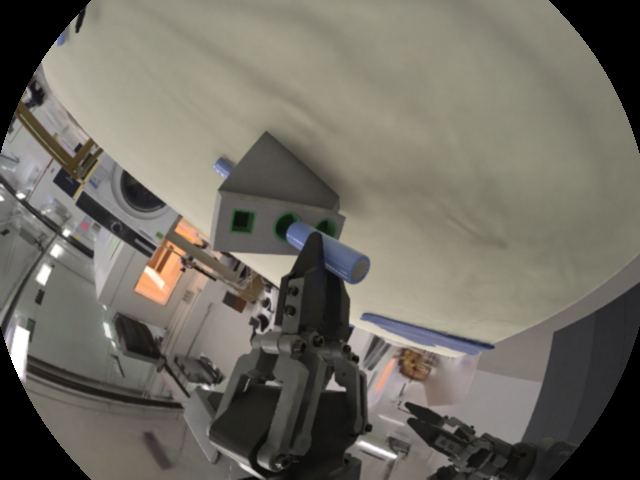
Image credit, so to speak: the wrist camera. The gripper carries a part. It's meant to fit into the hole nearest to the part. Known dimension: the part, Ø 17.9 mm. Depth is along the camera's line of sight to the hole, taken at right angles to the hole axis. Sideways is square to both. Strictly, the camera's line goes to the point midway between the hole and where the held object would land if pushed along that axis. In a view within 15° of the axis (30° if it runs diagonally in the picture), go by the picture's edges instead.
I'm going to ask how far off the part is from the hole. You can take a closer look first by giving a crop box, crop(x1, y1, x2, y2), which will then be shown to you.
crop(250, 210, 350, 310)
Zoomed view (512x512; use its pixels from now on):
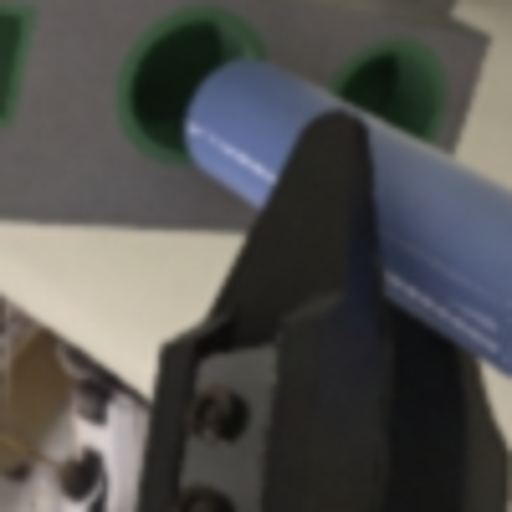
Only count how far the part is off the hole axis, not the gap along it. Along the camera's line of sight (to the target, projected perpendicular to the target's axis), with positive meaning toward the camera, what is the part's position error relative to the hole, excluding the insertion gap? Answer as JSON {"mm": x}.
{"mm": -4.4}
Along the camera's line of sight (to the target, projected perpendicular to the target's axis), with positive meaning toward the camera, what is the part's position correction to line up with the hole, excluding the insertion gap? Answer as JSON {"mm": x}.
{"mm": 4.4}
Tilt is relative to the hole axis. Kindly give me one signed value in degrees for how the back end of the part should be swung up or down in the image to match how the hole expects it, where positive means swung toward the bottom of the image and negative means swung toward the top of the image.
+5°
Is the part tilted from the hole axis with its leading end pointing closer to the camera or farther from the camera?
Closer
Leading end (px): [236, 116]
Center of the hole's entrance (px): [194, 87]
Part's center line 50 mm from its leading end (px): [469, 255]
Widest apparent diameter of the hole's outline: 137 px
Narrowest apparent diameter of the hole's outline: 116 px
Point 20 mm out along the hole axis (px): [255, 137]
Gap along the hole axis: 6.8 mm
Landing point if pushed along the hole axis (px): [216, 100]
